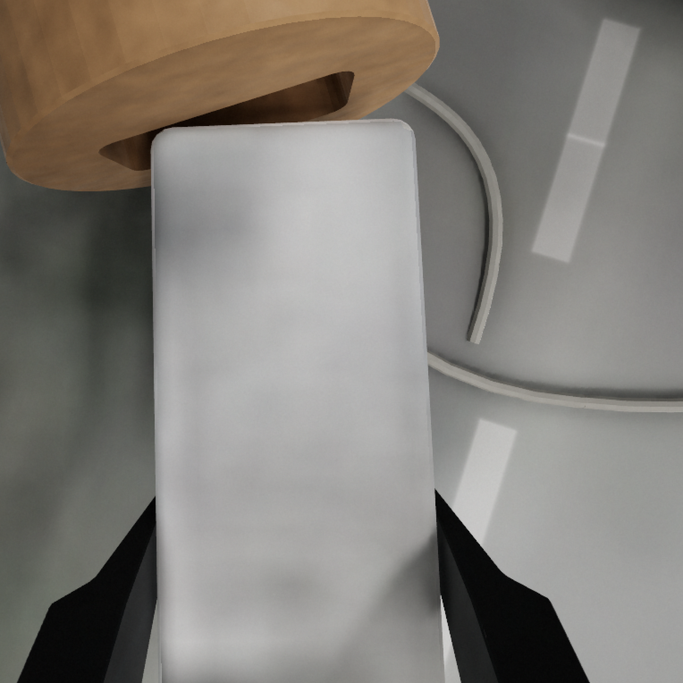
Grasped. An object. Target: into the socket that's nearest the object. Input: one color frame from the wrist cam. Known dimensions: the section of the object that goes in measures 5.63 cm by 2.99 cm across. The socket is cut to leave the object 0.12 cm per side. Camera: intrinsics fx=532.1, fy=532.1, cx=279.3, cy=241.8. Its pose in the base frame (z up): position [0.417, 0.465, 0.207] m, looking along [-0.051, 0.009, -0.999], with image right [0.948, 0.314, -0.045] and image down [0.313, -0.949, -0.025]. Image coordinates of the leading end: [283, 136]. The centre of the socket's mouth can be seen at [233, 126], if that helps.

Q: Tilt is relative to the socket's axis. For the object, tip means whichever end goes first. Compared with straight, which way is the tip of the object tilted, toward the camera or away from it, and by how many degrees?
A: Away from the camera, 3°

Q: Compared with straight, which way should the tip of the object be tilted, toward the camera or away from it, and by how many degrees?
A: Toward the camera, 3°

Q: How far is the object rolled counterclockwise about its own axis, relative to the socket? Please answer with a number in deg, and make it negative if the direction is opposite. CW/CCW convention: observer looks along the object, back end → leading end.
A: -1

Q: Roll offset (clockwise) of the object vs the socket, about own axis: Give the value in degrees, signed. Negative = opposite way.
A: 1

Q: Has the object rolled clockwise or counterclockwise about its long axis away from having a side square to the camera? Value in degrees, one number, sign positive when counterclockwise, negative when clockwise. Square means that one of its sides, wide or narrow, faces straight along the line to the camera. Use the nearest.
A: 1

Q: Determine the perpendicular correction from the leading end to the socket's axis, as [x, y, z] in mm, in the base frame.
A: [-8.7, -6.1, -3.3]

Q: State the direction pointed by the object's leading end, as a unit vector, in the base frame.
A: [-0.35, 0.94, -0.06]

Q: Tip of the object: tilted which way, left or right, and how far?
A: 15° to the right

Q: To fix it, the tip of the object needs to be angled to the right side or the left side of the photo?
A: It needs to be angled to the left side.

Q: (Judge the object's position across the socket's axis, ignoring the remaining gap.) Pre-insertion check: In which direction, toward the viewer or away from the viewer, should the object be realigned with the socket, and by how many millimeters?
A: Away from the viewer, 3.4 mm

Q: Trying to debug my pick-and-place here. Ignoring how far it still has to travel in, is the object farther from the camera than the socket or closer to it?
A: Closer

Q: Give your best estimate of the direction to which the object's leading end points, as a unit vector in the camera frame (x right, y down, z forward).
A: [-0.03, -1.00, 0.08]

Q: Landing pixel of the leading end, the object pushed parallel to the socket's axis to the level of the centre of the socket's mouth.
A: [274, 109]
